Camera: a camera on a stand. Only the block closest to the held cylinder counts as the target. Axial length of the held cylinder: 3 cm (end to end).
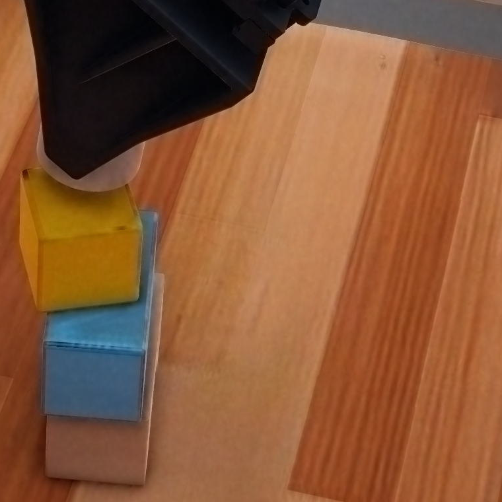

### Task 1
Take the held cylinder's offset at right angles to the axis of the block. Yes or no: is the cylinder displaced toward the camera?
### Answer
No
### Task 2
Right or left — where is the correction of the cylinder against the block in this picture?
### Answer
Left
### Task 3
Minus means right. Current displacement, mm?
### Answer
-1 mm
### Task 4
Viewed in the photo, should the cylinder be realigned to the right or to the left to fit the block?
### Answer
Left
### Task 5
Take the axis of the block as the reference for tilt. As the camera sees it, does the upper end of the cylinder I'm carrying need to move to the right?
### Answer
No
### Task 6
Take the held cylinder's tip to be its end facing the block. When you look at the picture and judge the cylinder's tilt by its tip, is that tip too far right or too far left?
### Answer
The tip is too far left.
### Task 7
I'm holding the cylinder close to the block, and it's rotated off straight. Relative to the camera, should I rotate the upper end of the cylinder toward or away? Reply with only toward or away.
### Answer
away
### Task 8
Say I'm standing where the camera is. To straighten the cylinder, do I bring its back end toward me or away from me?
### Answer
Away
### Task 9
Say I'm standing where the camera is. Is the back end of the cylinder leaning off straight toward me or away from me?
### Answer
Toward
